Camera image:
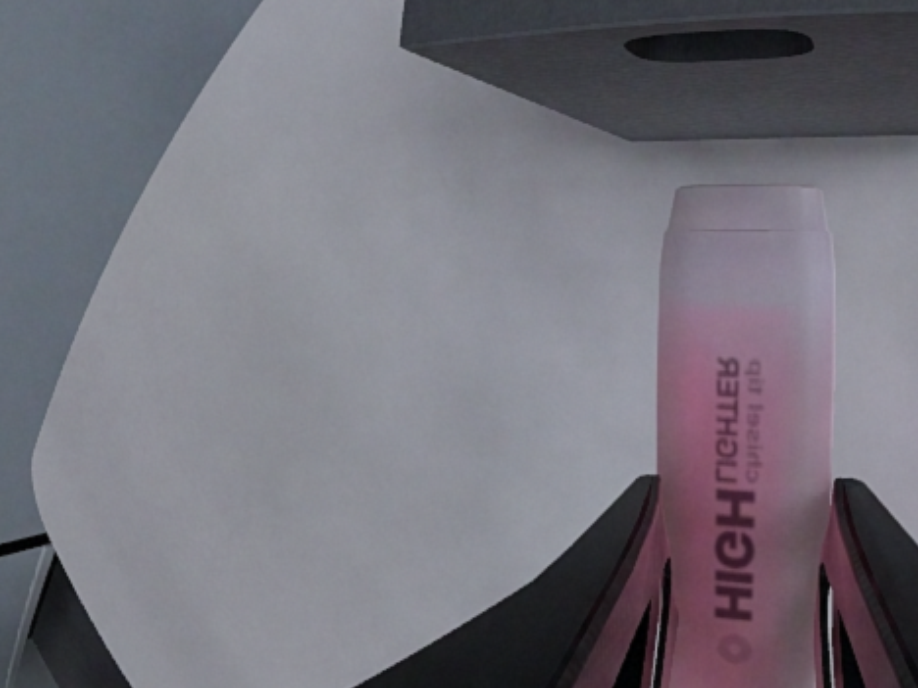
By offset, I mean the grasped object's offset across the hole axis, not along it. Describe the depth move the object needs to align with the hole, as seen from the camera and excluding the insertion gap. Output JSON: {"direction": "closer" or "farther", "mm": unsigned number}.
{"direction": "closer", "mm": 1.6}

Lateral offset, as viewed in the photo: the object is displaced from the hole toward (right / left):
Right

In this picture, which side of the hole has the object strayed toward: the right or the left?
It has strayed toward the right.
